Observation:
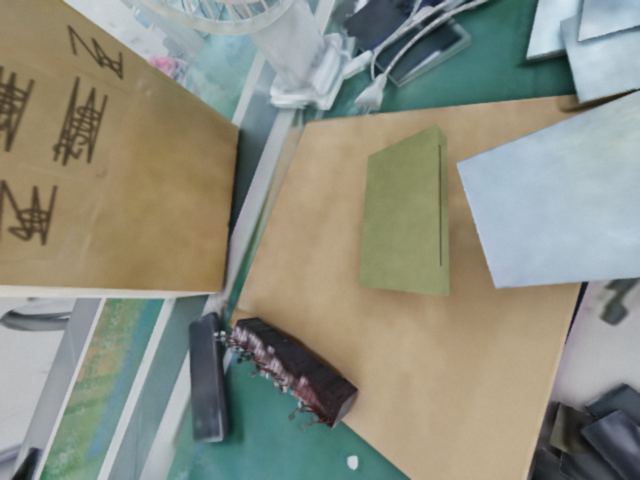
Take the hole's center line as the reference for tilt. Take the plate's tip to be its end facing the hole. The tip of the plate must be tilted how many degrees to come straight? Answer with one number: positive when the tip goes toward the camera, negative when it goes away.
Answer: -14°
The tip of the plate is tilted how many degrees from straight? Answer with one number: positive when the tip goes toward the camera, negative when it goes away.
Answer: +14°
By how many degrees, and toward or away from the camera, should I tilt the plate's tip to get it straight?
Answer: 14 degrees, away from the camera.
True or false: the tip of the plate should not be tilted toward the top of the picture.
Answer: False
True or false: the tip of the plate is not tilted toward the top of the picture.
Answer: True
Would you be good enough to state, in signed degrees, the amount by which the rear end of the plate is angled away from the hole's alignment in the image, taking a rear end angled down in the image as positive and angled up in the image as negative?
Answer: -7°
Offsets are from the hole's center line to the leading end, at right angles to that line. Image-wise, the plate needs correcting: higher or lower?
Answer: Higher
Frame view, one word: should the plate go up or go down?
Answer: up
